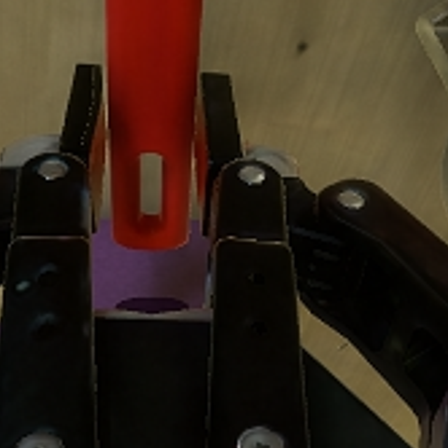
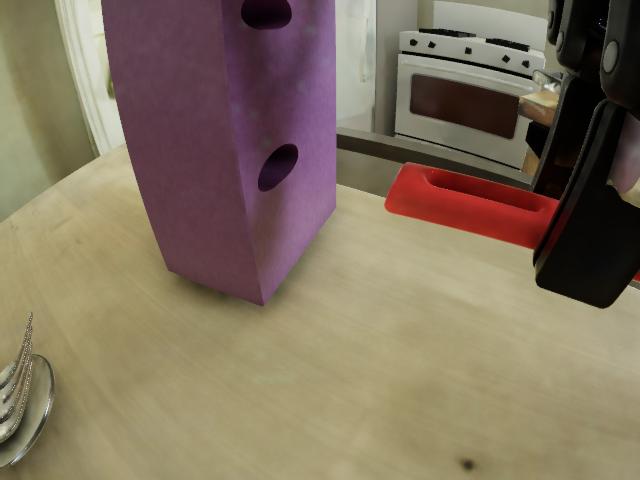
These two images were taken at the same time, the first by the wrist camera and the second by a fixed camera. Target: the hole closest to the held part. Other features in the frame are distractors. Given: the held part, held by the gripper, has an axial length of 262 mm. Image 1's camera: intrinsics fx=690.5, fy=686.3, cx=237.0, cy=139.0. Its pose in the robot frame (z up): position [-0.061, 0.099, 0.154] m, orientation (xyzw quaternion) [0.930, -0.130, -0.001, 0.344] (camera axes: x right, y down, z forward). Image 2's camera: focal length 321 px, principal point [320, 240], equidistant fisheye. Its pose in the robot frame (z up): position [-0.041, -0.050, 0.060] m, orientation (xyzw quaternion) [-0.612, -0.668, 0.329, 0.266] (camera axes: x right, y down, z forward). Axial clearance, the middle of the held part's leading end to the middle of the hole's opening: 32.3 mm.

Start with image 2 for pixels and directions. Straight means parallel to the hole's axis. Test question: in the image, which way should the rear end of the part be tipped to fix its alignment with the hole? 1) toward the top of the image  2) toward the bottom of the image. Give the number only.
1
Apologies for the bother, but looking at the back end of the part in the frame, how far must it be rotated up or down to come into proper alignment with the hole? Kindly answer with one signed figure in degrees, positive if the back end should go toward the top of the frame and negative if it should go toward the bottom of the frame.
+2°
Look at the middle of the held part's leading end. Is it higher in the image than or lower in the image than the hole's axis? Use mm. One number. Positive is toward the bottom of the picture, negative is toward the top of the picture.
-0.1
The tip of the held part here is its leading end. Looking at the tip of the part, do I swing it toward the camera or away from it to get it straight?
Toward
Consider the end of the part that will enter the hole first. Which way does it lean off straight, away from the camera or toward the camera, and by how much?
Away from the camera, 3°
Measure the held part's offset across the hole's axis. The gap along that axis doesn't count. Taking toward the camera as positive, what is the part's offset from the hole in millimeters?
0.9 mm
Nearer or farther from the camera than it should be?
nearer
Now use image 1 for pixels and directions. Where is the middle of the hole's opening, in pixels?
[151, 310]
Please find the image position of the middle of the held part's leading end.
[150, 243]
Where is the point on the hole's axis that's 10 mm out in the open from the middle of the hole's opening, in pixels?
[150, 290]
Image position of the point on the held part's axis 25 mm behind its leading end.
[152, 178]
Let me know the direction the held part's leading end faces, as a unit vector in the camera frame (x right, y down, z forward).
[-0.10, 0.77, 0.63]
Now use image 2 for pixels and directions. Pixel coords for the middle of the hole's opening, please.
[279, 165]
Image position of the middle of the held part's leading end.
[393, 183]
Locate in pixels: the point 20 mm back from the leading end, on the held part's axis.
[472, 202]
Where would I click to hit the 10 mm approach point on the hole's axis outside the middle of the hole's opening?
[312, 169]
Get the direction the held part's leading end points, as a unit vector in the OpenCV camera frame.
[-0.90, -0.25, 0.36]
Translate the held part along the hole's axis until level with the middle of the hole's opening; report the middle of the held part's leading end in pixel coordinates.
[278, 164]
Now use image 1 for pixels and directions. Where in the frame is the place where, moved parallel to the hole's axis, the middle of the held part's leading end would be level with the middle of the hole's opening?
[153, 311]
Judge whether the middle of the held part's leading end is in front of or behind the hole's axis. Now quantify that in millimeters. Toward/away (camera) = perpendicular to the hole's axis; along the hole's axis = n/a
in front, 0.5 mm
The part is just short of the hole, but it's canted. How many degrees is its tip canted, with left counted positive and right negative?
+3°
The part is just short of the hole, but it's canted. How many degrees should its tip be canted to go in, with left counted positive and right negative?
-3°
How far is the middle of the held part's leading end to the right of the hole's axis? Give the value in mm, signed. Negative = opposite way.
+0.7
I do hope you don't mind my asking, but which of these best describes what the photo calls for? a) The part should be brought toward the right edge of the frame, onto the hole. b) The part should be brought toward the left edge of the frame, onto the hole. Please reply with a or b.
b
